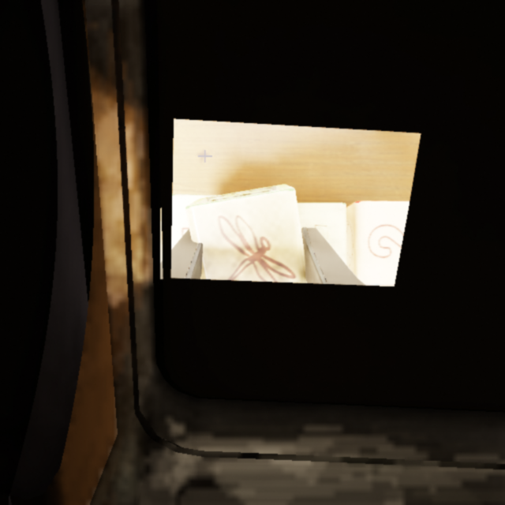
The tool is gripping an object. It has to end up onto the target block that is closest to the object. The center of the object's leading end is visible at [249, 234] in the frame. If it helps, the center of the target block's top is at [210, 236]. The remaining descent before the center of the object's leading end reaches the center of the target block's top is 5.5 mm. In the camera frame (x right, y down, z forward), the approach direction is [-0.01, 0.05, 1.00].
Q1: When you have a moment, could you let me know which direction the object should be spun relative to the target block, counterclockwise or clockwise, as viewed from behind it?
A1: Clockwise

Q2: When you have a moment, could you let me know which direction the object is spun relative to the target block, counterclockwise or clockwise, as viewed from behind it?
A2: Counterclockwise

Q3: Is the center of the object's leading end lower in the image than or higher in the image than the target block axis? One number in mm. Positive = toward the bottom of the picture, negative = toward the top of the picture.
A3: -0.1

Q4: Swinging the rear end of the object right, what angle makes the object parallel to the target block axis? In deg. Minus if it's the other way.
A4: 0

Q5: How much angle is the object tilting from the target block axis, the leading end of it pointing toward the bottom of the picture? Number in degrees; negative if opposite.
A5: -14

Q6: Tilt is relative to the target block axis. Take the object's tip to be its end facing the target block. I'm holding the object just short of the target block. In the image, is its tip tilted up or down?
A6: Up

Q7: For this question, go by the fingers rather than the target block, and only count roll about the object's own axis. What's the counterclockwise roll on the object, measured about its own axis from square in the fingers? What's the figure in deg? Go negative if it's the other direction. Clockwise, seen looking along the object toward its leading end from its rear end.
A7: 12

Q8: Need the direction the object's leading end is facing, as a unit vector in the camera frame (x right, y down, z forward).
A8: [-0.01, -0.20, 0.98]

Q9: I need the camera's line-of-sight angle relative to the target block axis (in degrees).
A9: 7°

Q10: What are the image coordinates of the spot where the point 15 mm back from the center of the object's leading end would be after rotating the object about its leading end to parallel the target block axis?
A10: [249, 230]

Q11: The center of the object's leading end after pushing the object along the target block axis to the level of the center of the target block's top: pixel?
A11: [249, 236]
